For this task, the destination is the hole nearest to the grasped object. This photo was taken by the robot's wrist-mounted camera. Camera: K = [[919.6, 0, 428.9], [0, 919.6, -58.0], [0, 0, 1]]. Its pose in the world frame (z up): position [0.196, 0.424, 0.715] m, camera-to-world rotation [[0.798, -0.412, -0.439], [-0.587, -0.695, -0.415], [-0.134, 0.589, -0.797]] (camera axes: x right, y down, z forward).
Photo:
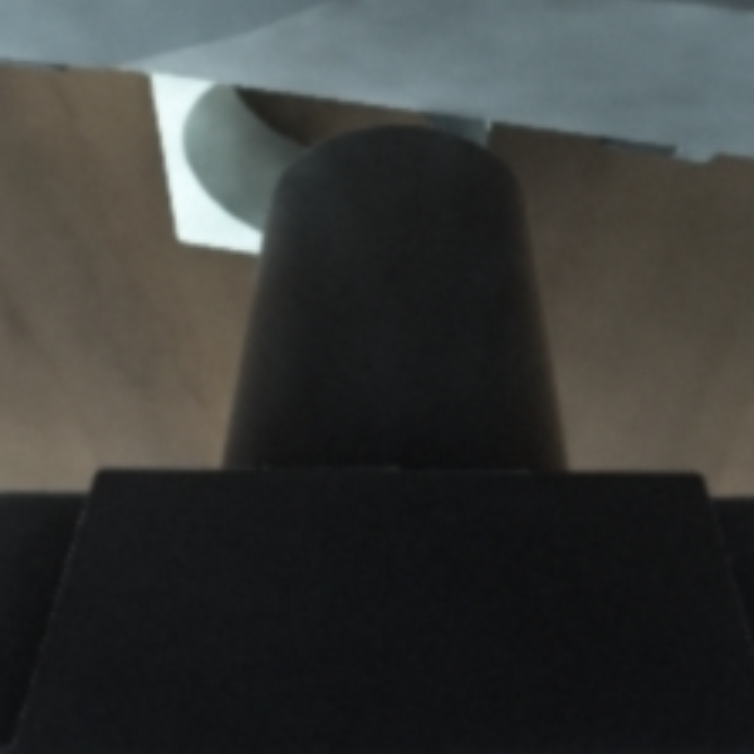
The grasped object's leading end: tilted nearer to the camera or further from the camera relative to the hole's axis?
further
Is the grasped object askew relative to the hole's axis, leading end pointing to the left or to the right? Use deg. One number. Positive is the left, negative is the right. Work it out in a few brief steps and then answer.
Leading end at [398, 223]
50 mm back along its center line: [393, 648]
If it were straight, that would be at [312, 670]
The difference has a component of 69.2 px to the right
At about 10.96 px/mm, that's 69.2 / 10.96 = 6.3 mm
Its rear end leans asin(6.3 / 50) = 7° that way, so its leading end points to the left
So: 7
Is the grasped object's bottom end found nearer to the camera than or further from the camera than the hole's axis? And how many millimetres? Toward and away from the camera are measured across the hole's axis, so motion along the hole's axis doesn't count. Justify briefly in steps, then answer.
Leading end at [398, 223], hole at [318, 168]
Gap along the axis ≈ 8.9 mm
Pushed straight in, it lands at [408, 171]
Its miss has a component of 17.6 px nearer to the camera
Scale that way ≈ 4.41 px/mm
Offset = 17.6 / 4.41 = 4.0 mm
So: 4.0 mm nearer
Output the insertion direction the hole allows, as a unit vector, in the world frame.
[0.00, 0.00, -1.00]
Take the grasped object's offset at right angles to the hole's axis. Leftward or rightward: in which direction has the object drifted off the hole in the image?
Rightward
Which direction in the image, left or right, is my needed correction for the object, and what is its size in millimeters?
Left, 12.8 mm
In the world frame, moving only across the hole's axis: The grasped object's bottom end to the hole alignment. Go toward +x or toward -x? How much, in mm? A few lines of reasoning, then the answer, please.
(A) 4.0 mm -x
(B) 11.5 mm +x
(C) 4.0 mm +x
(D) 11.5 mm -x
Move to the right ≈ -12.8 mm, along [0.67, -0.74, 0.00]
Move further from the camera ≈ 4.0 mm, along [-0.74, -0.67, 0.00]
x: -12.8 × 0.67 + 4.0 × -0.74 = -11.5 mm
So: D
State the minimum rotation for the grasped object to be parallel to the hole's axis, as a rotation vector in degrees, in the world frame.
[0, -11, 0]
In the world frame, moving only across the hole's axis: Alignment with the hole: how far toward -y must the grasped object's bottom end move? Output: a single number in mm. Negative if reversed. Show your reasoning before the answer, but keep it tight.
Move to the right ≈ -12.8 mm, along [0.67, -0.74, 0.00]
Move further from the camera ≈ 4.0 mm, along [-0.74, -0.67, 0.00]
y: -12.8 × -0.74 + 4.0 × -0.67 = 6.8 mm
So: -6.8
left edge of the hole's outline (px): [182, 135]
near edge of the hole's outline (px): [337, 71]
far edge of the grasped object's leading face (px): [376, 310]
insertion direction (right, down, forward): [0.13, -0.59, 0.80]
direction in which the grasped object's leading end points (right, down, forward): [-0.02, -0.49, 0.87]
